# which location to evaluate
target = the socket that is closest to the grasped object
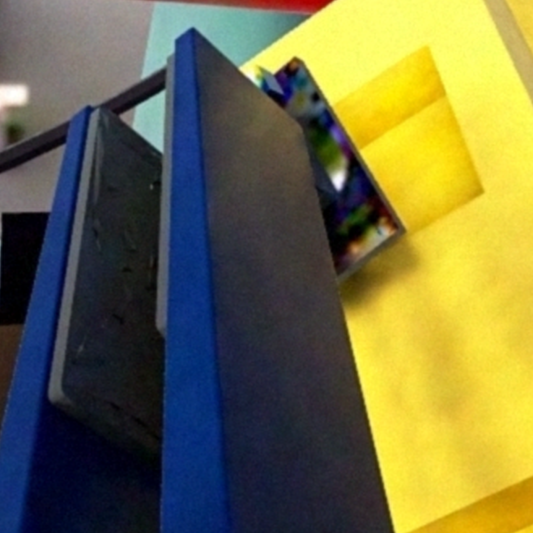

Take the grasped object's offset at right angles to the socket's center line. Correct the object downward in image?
No

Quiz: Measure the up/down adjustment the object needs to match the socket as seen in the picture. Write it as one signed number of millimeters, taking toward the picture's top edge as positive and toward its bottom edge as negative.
+17.1 mm

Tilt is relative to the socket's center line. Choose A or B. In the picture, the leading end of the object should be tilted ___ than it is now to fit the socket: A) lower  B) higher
A

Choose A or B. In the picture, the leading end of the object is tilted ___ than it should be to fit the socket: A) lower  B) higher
B

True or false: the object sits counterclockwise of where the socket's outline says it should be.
True.

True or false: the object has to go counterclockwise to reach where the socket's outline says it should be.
False.

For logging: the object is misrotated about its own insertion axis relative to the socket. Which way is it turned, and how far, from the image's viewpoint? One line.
counterclockwise 8 degrees

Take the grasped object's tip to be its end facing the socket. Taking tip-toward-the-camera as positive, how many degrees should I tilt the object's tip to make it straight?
17 degrees

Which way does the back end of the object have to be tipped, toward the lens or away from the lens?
Away from the lens

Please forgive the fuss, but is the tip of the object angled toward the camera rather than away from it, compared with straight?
No
